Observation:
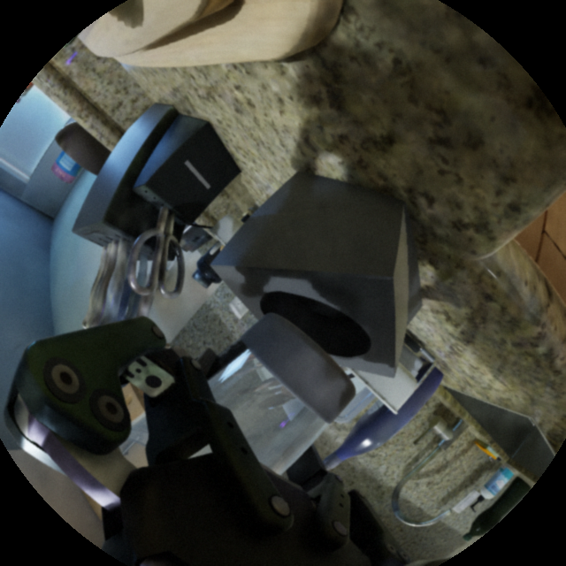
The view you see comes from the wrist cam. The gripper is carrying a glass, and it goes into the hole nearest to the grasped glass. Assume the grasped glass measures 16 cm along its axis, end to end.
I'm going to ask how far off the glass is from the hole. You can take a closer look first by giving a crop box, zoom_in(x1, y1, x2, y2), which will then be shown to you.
zoom_in(140, 230, 470, 560)
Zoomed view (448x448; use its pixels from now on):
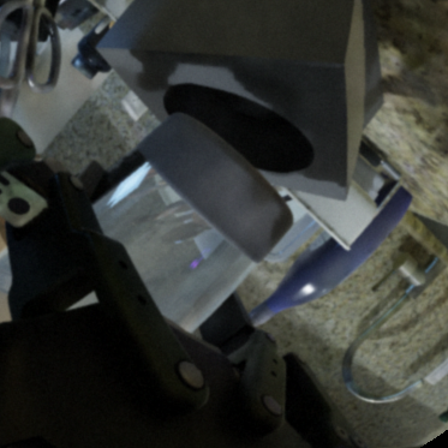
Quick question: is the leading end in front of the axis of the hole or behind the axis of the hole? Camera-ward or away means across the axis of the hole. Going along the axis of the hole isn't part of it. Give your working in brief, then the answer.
Leading end at (234, 167), hole at (235, 135)
Gap along the axis ≈ 16.6 mm
Pushed straight in, it lands at (247, 136)
Its miss has a component of 4.2 px toward the viewer
Scale that way ≈ 0.77 px/mm
Offset = 4.2 / 0.77 = 5.5 mm
Final answer: in front
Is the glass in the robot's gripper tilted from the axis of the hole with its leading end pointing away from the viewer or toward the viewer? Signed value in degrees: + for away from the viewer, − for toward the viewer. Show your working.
If it were straight, the glass would be seen about 74° from end-on
It's seen about 82° from end-on
Its back end leans 82 - 74 = 8° away from the viewer, so its leading end points toward the viewer
Final answer: -8
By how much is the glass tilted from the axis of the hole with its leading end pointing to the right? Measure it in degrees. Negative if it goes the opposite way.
+19
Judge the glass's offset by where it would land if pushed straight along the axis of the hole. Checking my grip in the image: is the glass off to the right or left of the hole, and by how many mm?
Right, 5.8 mm
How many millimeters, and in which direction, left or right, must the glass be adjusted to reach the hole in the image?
5.8 mm, left
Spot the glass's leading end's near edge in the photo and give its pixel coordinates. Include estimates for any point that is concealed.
(239, 151)
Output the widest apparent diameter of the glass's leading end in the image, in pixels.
157 px
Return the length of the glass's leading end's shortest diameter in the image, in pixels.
25 px
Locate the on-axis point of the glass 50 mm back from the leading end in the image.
(154, 244)
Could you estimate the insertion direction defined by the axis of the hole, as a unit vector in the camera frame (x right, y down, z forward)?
[0.44, -0.76, 0.48]
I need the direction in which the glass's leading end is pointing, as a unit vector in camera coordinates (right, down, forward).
[0.71, -0.65, 0.27]
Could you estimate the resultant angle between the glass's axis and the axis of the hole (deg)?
20°
